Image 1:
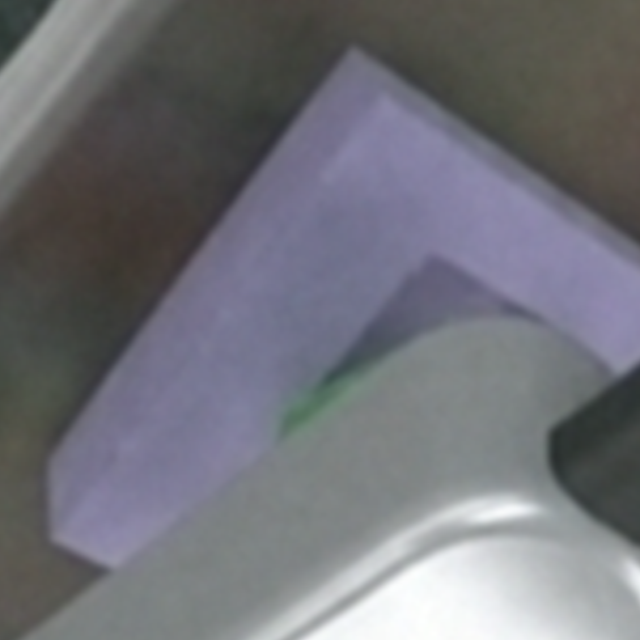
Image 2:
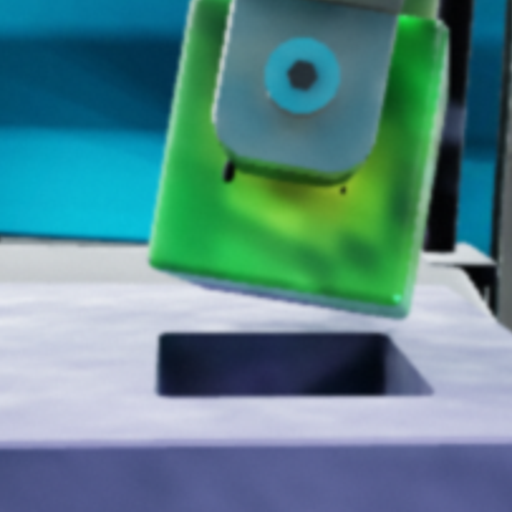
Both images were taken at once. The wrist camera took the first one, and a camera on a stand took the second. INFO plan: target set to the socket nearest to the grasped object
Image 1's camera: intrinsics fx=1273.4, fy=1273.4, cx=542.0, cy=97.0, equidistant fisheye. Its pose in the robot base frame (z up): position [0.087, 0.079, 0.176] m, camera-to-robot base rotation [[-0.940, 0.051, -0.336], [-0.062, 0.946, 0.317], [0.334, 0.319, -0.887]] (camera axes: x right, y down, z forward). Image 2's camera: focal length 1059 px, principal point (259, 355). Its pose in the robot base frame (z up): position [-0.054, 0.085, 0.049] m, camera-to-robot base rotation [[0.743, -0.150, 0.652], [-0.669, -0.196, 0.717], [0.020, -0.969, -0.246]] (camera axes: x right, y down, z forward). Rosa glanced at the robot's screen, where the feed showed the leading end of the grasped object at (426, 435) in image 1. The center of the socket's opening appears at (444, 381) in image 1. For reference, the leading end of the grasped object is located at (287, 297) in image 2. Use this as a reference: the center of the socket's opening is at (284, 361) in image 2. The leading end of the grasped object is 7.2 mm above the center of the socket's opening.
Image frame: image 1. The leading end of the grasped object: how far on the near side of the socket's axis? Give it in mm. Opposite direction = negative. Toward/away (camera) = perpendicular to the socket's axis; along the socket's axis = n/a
-2.5

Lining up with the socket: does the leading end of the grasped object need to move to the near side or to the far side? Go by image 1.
Near side

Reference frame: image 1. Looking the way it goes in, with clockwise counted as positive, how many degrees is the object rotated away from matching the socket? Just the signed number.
+16

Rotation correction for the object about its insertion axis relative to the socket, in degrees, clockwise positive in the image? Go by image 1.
-16
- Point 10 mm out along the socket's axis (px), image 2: (286, 285)
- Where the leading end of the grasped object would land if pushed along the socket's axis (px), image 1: (414, 410)
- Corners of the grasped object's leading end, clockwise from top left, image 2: (141, 266), (403, 308), (408, 323), (197, 288)
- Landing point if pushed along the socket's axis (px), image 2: (285, 348)
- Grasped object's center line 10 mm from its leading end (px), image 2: (299, 224)

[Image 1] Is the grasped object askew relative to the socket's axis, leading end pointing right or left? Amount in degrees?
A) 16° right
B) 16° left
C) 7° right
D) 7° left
A

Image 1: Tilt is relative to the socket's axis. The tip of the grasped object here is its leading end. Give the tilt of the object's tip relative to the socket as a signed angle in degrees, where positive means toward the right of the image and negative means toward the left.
+16°
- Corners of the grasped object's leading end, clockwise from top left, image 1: (275, 412), (451, 311), (574, 455), (404, 543)

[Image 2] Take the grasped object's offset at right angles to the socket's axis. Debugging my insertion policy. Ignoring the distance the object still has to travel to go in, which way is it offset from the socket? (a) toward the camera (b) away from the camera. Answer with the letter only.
b

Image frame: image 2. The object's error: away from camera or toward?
Away from the camera.
